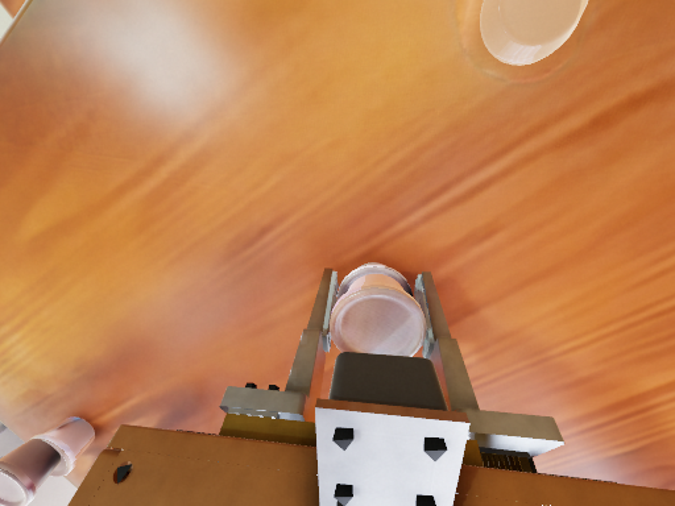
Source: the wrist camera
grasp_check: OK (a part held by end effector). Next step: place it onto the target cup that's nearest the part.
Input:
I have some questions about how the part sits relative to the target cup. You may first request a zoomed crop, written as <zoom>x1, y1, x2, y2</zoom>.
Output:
<zoom>300, 230, 460, 390</zoom>
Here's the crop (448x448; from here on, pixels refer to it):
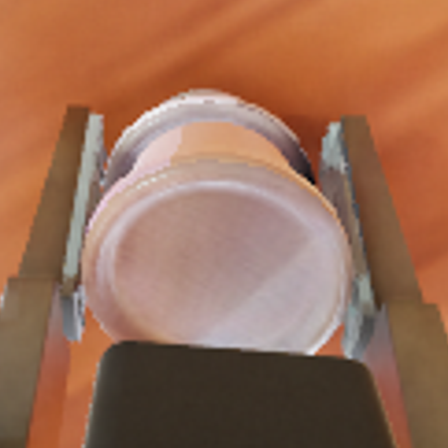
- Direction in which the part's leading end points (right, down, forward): [0.12, -0.37, 0.92]
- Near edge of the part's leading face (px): [205, 118]

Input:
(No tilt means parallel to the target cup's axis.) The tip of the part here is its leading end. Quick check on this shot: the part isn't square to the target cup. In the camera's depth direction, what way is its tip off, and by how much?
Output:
Toward the camera, 6°

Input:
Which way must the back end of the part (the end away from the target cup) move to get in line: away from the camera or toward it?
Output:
Toward it
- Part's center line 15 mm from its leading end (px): [212, 240]
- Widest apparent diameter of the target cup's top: 217 px
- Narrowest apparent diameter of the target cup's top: 195 px

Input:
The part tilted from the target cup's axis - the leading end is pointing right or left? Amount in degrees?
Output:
1° right
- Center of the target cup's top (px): [208, 205]
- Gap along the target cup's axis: 0.0038 m
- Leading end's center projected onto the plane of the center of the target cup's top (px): [210, 183]

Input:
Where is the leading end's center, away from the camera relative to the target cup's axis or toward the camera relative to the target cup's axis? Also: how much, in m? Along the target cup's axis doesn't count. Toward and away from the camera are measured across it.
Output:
0.0045 m toward
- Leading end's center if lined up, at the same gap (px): [208, 214]
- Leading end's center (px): [210, 192]
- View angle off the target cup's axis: 27°
